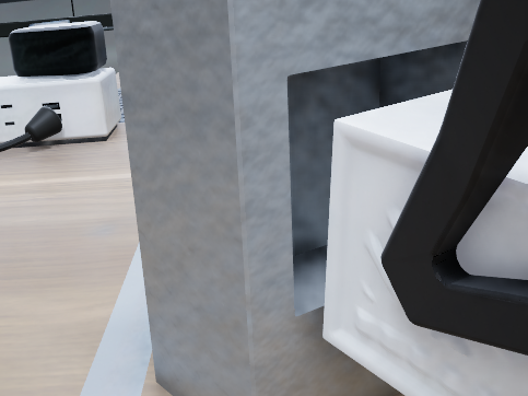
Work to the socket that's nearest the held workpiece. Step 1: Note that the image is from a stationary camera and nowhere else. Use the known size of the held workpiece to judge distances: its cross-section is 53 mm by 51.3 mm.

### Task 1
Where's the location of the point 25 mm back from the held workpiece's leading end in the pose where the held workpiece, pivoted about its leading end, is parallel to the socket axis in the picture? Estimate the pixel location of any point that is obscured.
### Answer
(515, 232)
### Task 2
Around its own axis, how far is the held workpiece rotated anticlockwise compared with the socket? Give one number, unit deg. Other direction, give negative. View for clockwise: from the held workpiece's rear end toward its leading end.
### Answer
1
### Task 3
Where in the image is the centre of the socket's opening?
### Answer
(383, 176)
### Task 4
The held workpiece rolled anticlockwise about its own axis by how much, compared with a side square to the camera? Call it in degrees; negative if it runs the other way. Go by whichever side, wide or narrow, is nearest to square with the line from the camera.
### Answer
30
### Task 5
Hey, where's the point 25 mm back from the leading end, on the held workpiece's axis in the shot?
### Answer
(511, 246)
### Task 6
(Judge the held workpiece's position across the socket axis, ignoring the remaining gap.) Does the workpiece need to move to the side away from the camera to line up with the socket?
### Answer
No
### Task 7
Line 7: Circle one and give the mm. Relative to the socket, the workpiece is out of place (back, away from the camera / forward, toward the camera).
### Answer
Back, away from the camera, 1.8 mm
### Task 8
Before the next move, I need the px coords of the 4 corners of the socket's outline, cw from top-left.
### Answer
(286, 75), (470, 40), (457, 252), (294, 317)
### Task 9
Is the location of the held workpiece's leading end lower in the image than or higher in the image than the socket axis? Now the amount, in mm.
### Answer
Lower, 4.7 mm
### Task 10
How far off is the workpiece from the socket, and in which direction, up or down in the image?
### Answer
4.7 mm down
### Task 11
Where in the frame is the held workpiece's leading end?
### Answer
(414, 205)
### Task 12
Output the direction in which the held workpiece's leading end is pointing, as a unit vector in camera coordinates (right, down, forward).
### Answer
[-0.51, -0.38, 0.77]
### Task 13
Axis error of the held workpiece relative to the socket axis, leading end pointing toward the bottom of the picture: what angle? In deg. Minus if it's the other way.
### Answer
-6
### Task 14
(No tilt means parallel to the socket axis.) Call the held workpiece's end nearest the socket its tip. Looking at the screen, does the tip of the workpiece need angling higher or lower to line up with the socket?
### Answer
Lower
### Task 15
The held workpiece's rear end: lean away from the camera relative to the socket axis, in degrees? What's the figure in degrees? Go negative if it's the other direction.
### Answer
1
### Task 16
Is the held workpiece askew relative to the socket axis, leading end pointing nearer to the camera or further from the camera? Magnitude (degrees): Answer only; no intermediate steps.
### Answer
Nearer, 1°
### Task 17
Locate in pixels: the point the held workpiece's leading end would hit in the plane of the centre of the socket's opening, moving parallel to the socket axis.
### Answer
(383, 197)
